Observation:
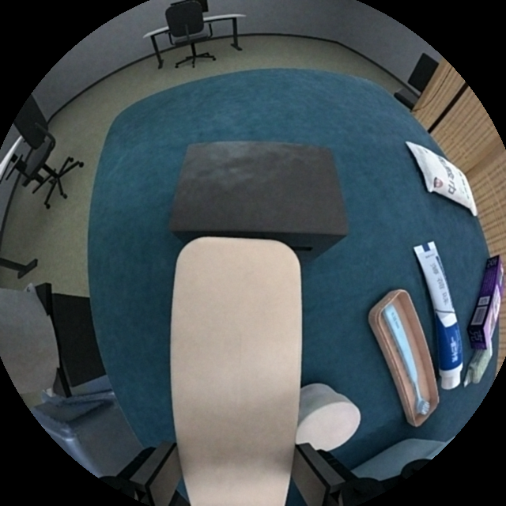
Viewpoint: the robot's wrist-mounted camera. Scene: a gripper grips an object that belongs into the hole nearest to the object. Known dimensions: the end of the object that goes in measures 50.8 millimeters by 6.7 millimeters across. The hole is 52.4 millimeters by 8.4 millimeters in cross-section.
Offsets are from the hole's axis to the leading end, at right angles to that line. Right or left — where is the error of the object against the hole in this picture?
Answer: Left
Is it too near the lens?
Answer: Yes
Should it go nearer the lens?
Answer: No
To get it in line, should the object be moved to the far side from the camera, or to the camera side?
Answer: To the far side from the camera, 21 mm.
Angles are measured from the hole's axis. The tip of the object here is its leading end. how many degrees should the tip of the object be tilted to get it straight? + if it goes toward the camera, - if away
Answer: +4°
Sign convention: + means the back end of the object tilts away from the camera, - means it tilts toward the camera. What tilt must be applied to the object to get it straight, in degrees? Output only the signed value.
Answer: +4
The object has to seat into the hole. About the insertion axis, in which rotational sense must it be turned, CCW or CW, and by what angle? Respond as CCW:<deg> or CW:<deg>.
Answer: CCW:5
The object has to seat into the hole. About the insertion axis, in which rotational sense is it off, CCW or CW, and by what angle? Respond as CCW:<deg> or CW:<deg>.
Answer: CW:5
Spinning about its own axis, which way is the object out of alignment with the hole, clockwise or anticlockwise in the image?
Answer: It's out clockwise.
